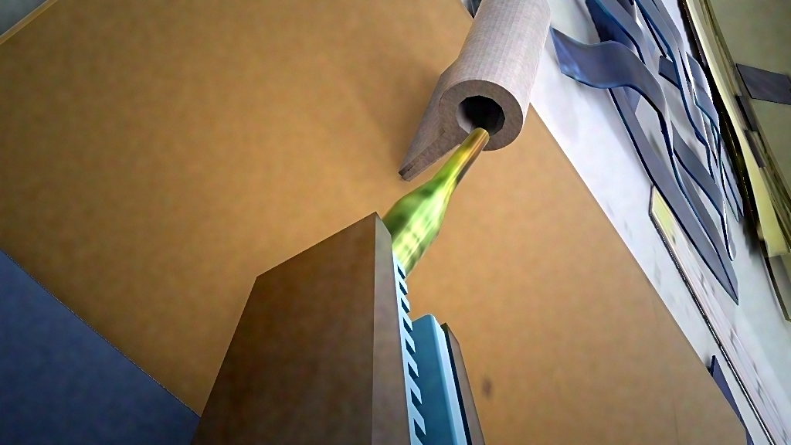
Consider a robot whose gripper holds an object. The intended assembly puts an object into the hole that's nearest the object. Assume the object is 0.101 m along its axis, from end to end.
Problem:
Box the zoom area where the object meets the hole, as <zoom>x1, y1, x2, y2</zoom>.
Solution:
<zoom>350, 70, 580, 300</zoom>
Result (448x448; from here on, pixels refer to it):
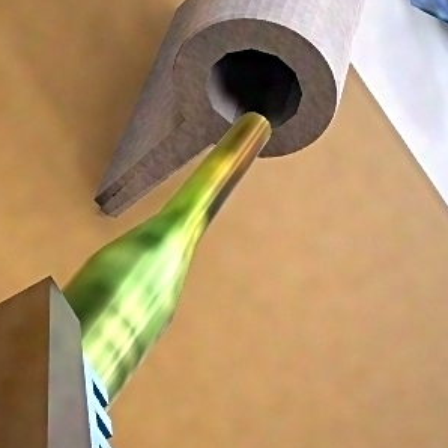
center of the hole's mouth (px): (253, 90)
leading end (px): (254, 127)
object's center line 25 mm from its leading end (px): (129, 289)
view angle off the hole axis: 36°
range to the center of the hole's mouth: 13.0 cm
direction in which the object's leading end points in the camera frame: [0.46, -0.57, 0.68]

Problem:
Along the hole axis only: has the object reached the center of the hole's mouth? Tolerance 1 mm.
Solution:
no
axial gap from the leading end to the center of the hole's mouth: 6.6 mm
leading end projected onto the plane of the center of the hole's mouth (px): (268, 85)

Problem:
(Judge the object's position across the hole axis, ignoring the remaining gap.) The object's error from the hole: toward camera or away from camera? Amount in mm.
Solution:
Toward camera, 1.1 mm.

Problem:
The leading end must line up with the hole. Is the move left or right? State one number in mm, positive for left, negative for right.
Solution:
1.2

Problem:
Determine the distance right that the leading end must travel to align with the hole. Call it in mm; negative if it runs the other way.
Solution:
-1.2

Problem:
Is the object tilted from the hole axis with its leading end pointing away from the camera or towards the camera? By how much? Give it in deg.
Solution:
away, 2°

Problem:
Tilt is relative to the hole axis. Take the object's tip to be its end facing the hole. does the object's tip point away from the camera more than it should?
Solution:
yes

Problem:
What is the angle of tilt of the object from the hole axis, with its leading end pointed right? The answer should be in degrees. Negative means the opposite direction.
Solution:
12

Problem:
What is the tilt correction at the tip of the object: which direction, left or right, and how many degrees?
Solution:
Left, 12°
